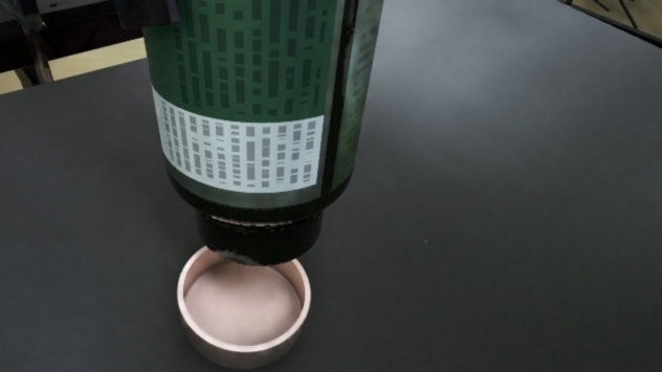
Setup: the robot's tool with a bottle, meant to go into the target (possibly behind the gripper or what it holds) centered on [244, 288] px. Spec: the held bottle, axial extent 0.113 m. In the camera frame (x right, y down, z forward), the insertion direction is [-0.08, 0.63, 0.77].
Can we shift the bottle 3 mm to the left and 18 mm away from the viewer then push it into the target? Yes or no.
No. That move goes the wrong way. Swing the bottle's top 5° to the right and 8° toward the viewer, pivoting on its leading end. Shift the bottle 3 mm to the left and 18 mm toward the viewer. Then slide it straight in.
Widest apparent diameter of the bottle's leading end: 124 px
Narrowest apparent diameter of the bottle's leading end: 82 px
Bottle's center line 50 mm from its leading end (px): (260, 101)
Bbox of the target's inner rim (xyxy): [182, 239, 305, 346]
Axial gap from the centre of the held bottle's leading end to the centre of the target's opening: 21 mm
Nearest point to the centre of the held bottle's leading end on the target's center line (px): (247, 257)
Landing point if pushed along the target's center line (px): (255, 253)
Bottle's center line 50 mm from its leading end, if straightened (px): (271, 114)
